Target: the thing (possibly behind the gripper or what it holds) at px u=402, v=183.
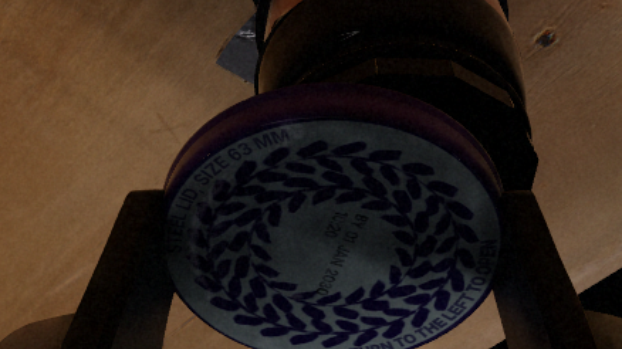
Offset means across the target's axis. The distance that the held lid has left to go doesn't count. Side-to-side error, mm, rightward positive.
-14.9 mm

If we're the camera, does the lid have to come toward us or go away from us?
away from us

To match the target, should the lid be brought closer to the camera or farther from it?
Farther
